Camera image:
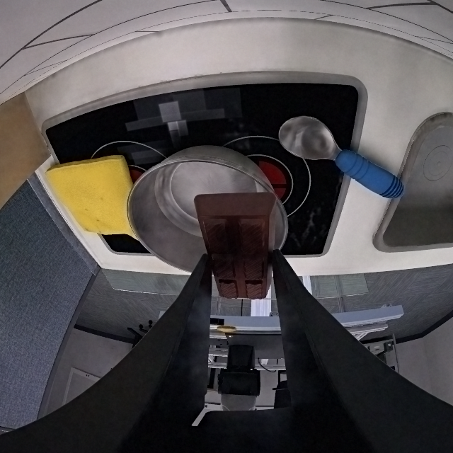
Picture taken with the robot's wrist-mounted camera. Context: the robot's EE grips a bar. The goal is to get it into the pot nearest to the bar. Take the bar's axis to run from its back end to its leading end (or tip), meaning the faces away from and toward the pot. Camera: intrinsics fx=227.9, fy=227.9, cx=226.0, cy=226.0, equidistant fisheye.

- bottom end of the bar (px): (240,248)
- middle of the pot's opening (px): (204,232)
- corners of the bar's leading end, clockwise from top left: (192,194), (276,191), (271,283), (217,282)
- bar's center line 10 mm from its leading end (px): (239,263)
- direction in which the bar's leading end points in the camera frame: [0.09, -0.71, 0.70]
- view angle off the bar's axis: 51°
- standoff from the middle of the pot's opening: 34.4 mm
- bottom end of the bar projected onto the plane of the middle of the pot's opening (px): (242,204)
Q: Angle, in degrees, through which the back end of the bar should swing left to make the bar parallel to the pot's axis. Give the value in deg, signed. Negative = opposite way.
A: 0
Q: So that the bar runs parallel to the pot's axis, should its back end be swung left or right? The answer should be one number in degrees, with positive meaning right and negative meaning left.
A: 0
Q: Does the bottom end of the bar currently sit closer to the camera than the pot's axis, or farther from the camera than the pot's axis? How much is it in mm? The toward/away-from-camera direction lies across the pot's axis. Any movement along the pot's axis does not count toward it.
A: closer, 31.1 mm
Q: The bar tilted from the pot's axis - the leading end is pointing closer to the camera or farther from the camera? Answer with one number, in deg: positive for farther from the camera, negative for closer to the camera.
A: +1
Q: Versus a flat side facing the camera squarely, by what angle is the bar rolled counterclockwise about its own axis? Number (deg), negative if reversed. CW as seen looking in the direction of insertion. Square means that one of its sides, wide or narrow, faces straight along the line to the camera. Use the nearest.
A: +7
